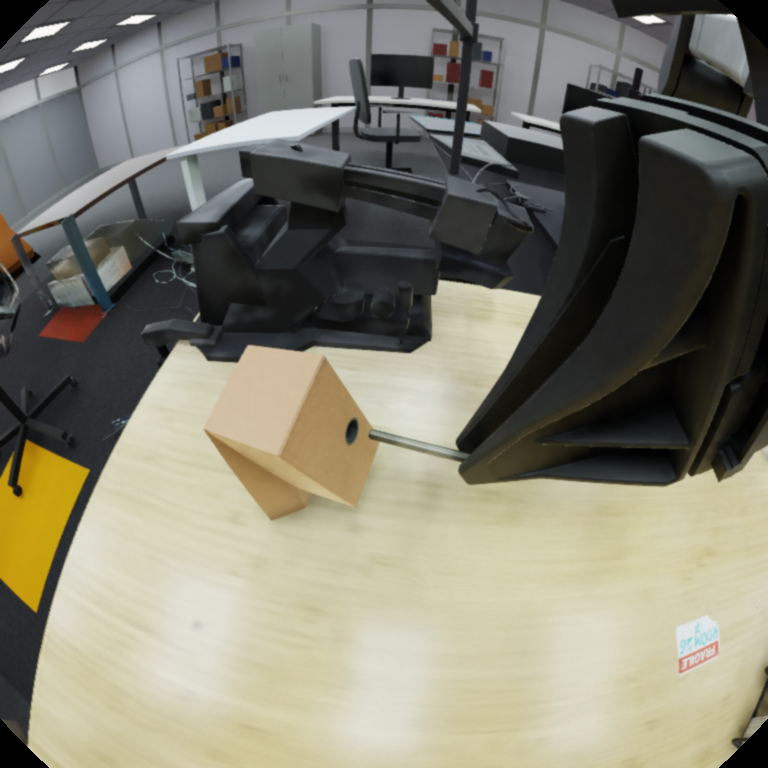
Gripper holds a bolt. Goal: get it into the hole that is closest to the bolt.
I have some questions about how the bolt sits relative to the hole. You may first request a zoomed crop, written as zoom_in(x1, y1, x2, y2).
zoom_in(340, 370, 470, 500)
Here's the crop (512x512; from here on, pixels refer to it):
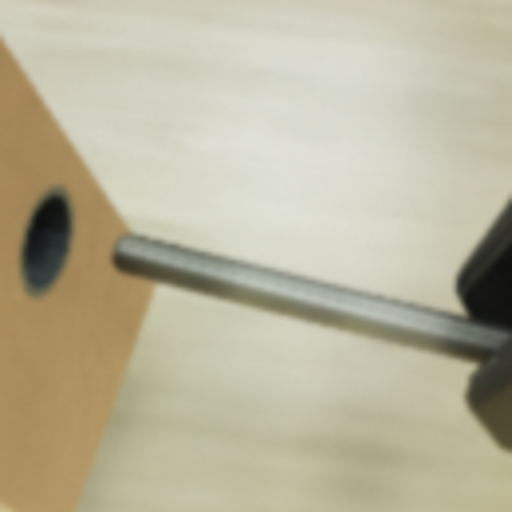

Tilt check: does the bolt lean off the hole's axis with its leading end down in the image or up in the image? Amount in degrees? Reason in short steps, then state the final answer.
Leading end at [117, 250]
30 mm back along its center line: [400, 323]
If it were straight, that would be at [400, 312]
The difference has a component of 10.6 px down in the image
At about 10.31 px/mm, that's 10.6 / 10.31 = 1.0 mm
Its tail end leans asin(1.0 / 30) = 2° that way, so its leading end points up in the image
Answer: up, 2 deg

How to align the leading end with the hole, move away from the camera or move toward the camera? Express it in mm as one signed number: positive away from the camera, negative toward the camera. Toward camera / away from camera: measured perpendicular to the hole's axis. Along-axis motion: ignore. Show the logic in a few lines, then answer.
Leading end at [117, 250], hole at [47, 242]
Gap along the axis ≈ 8.1 mm
Pushed straight in, it lands at [48, 234]
Its miss has a component of 0.7 px toward the camera
Scale that way ≈ 4.07 px/mm
Offset = 0.7 / 4.07 = 0.2 mm
Answer: 0.2

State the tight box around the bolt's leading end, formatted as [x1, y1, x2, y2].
[109, 231, 126, 270]

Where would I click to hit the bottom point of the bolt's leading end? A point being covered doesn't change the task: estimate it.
[112, 270]

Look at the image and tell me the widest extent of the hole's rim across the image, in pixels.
97 px

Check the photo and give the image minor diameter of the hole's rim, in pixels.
41 px

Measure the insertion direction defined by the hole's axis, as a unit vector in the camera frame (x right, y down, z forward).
[-0.92, -0.15, 0.37]
